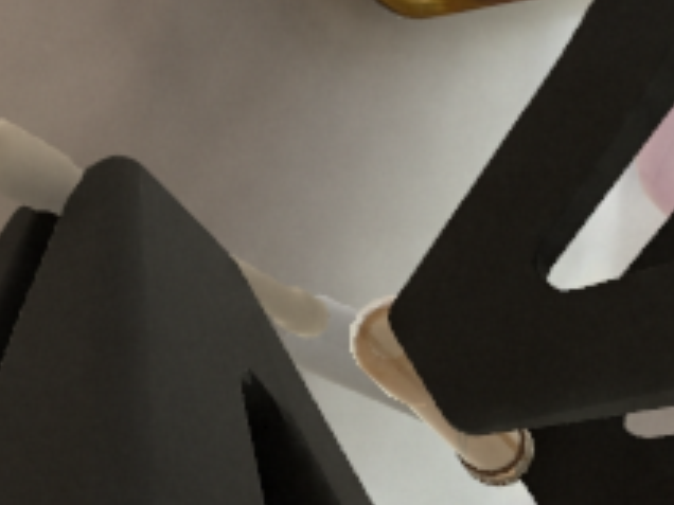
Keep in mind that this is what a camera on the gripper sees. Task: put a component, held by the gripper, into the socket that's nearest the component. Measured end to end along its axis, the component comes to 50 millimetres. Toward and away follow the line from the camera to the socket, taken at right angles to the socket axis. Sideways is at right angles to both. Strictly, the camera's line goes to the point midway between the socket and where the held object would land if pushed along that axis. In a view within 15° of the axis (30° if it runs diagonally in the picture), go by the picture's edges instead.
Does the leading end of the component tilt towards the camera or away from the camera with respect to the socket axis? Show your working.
If it were straight, the component would be seen about 35° from end-on
It's seen about 22° from end-on
Its rear end leans 35 - 22 = 13° towards the camera, so its leading end points away from the camera
Final answer: away

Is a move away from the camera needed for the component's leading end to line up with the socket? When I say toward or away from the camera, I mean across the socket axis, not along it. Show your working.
Leading end at [309, 317], socket at [391, 336]
Gap along the axis ≈ 10.0 mm
Pushed straight in, it lands at [352, 353]
Its miss has a component of 17.5 px away from the camera
Scale that way ≈ 8.59 px/mm
Offset = 17.5 / 8.59 = 2.0 mm
Final answer: no

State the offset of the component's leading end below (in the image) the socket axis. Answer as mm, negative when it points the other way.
4.1

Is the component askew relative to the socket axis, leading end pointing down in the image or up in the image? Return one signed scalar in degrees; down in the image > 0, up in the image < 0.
-5
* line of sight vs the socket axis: 31°
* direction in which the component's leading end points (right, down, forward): [0.48, 0.32, 0.82]
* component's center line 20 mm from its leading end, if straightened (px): [203, 226]
